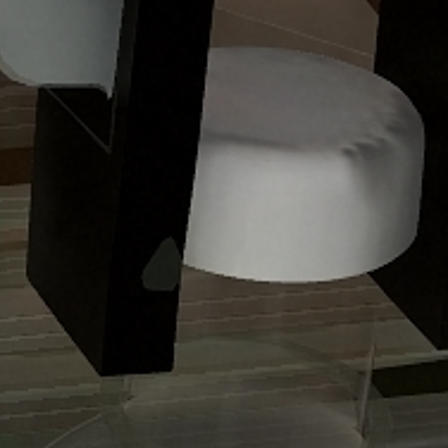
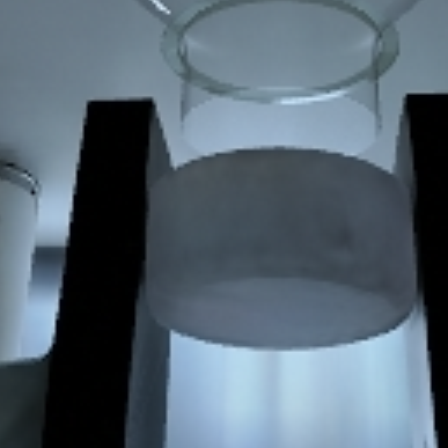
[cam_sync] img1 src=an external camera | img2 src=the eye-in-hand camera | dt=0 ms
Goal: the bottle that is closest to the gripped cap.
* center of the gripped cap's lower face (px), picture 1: (263, 216)
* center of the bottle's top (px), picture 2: (279, 132)

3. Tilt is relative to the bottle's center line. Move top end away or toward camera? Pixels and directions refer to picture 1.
toward
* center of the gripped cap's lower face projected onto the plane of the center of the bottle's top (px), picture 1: (251, 304)
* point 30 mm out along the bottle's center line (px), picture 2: (281, 417)
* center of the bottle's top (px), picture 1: (259, 314)

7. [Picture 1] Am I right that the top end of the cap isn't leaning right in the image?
Yes

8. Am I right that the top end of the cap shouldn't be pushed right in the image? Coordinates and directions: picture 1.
No
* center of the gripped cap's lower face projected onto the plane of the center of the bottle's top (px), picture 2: (278, 124)

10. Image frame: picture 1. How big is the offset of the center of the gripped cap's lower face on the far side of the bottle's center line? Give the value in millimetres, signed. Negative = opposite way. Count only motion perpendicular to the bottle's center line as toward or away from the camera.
1.7
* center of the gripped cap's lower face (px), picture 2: (279, 206)
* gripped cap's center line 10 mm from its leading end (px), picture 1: (274, 116)

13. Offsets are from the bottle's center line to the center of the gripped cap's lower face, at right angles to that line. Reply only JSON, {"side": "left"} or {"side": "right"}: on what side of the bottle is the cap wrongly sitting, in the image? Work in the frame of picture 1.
{"side": "left"}
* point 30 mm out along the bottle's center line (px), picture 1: (300, 25)
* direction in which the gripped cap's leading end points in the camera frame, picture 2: [0.02, -0.83, 0.55]
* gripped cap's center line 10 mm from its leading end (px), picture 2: (278, 299)
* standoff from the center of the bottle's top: 9.4 mm
